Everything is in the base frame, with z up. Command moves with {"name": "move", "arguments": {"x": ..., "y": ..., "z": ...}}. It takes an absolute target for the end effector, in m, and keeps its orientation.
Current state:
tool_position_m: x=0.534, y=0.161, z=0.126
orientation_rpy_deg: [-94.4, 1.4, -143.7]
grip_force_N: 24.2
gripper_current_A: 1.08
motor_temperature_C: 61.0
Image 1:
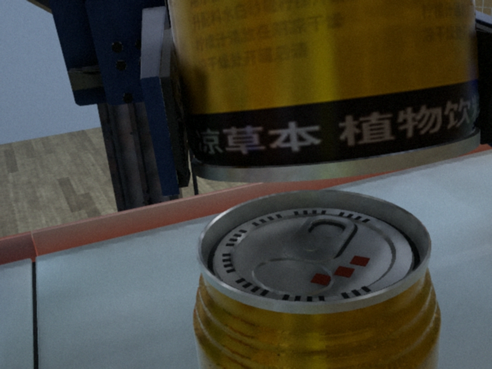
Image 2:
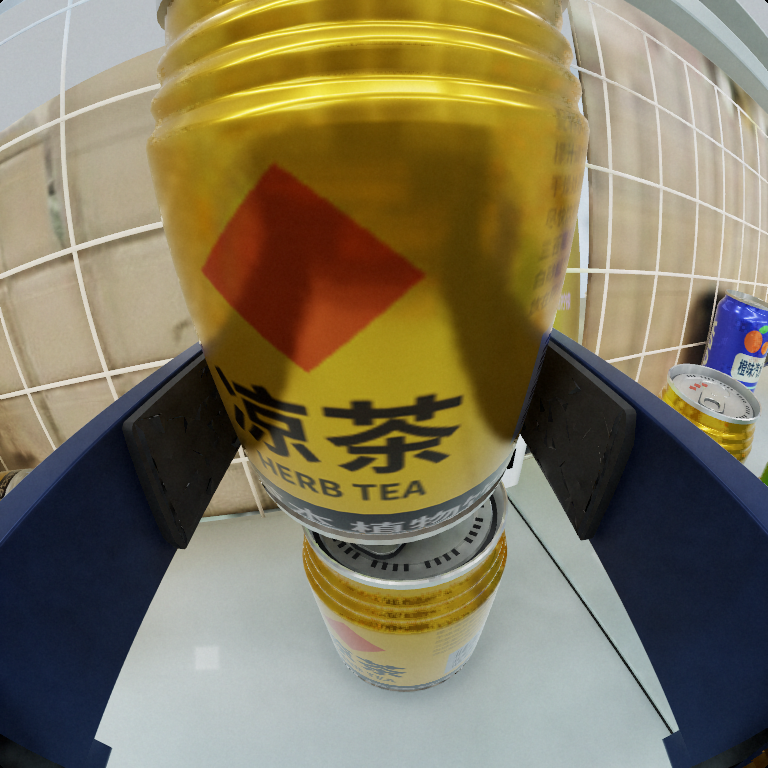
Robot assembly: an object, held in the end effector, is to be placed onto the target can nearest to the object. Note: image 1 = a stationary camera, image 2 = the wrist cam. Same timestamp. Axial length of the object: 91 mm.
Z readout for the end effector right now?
0.126 m
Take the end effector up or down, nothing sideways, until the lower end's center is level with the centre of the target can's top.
{"name": "move", "arguments": {"x": 0.534, "y": 0.161, "z": 0.104}}
